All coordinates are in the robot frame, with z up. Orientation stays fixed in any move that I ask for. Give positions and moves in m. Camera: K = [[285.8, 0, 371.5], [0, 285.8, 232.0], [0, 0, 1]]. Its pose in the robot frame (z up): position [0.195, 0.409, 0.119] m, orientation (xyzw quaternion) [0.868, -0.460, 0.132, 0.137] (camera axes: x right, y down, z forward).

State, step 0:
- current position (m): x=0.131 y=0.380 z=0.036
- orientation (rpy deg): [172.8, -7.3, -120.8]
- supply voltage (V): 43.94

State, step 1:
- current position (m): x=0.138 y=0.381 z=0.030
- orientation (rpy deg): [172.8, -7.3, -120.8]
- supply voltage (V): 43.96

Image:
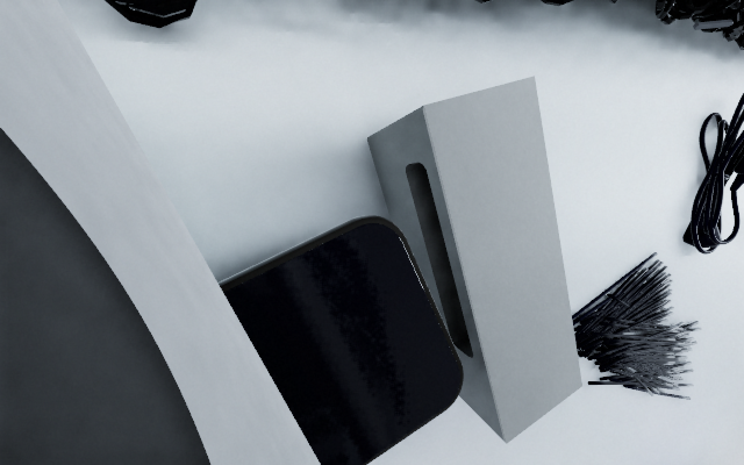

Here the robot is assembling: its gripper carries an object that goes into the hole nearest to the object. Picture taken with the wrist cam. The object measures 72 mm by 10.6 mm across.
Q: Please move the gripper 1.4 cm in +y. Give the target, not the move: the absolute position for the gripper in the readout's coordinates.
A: x=0.138 y=0.395 z=0.030

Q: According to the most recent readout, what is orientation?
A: [172.8, -7.3, -120.8]

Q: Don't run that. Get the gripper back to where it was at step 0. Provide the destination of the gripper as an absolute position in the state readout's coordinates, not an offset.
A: x=0.131 y=0.380 z=0.036
